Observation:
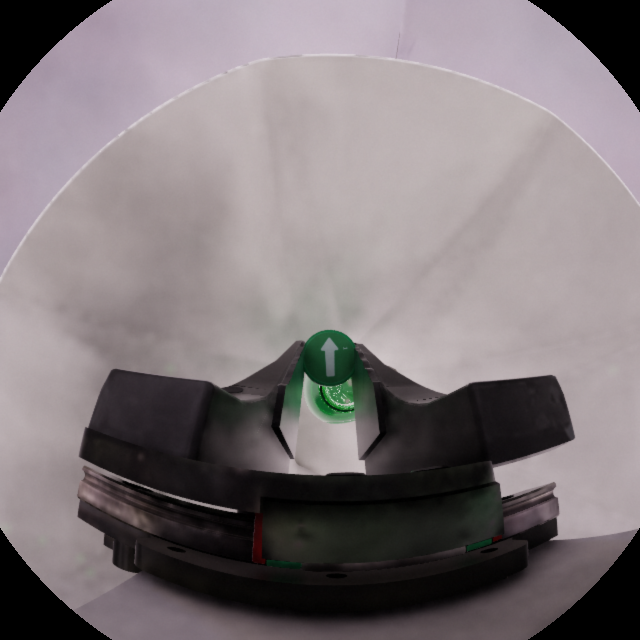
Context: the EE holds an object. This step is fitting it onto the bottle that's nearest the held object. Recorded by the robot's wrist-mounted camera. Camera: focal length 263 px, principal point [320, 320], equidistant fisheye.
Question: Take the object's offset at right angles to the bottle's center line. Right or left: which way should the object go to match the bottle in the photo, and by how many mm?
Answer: Right, 9.7 mm

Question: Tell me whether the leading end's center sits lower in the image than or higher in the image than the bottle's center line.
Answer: higher
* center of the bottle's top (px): [346, 386]
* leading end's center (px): [329, 360]
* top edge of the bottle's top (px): [346, 363]
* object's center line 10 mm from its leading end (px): [329, 357]
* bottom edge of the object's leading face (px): [329, 387]
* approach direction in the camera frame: [0.02, 0.27, 0.96]
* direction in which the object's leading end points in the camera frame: [0.01, 0.26, 0.97]

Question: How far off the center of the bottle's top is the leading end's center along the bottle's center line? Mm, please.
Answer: Can't tell exactly when looking along the axis: roughly 0 to 4 mm. A side view would help.
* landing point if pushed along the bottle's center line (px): [329, 360]
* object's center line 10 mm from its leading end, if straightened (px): [329, 357]
